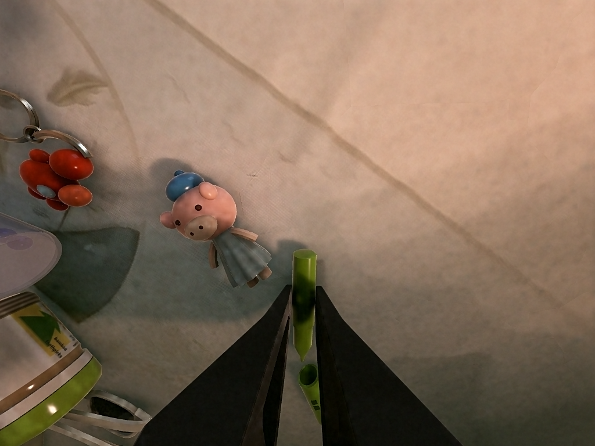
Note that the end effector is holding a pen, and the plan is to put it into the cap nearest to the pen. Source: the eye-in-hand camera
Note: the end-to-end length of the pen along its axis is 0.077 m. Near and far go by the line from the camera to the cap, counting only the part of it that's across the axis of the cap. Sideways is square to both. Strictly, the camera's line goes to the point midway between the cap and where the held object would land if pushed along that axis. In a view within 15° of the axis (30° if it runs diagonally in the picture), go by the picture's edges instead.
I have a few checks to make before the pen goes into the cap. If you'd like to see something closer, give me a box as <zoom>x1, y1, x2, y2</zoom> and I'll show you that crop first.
<zoom>260, 310, 360, 410</zoom>
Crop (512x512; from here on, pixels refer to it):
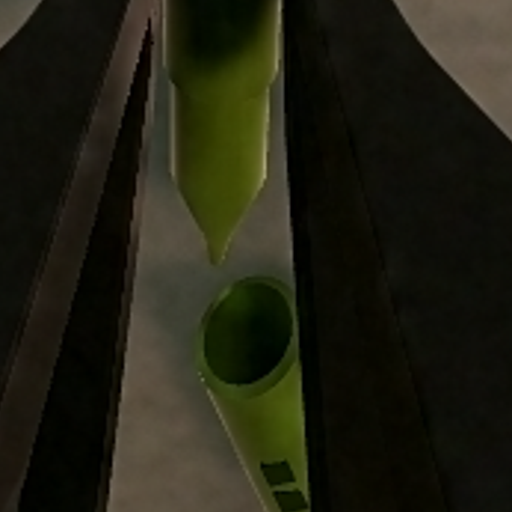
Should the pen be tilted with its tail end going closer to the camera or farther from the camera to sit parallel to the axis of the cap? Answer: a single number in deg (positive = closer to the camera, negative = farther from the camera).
-10
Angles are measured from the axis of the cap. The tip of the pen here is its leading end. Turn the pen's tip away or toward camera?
toward
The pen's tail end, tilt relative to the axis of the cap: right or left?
Right
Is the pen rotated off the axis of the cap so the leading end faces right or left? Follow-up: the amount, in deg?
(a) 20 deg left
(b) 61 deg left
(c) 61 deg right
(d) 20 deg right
a
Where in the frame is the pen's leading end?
(215, 260)
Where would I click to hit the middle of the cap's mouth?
(247, 332)
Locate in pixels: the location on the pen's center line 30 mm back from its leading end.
(220, 65)
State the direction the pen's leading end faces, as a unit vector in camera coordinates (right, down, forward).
[-0.01, 0.97, 0.24]
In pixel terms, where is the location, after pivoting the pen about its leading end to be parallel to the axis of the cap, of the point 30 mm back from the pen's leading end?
(130, 74)
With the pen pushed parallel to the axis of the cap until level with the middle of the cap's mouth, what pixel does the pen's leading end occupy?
(249, 332)
